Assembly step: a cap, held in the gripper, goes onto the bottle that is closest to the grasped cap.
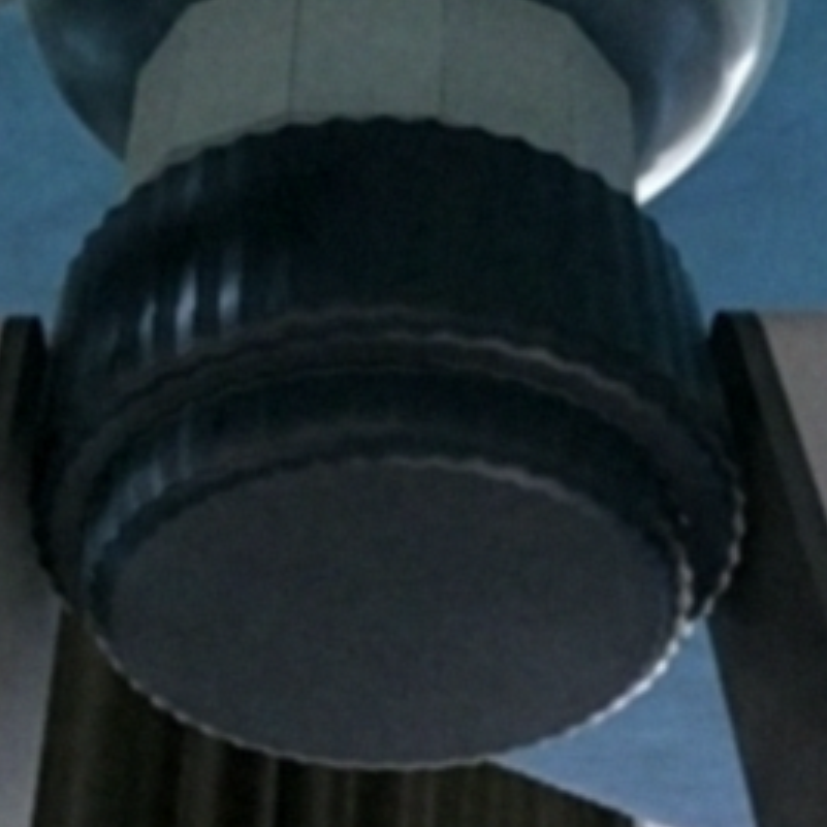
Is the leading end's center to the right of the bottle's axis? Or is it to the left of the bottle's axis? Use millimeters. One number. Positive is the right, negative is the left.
-0.1
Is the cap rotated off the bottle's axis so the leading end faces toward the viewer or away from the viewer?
away
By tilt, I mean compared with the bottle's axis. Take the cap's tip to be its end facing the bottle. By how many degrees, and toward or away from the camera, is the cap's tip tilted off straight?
12.3 degrees, away from the camera.
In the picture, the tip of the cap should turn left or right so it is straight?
right
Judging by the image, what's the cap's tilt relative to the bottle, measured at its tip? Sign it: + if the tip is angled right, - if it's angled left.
-4.9°
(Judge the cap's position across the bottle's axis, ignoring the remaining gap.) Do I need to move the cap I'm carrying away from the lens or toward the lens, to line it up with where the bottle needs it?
I need to move it away from the lens.
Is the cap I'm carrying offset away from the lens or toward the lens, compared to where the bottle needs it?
It's offset toward the lens.
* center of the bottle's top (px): (375, 261)
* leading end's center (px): (370, 344)
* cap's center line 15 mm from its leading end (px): (382, 546)
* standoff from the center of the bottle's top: 7.2 mm
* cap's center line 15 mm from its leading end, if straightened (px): (359, 572)
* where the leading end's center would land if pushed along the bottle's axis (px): (374, 249)
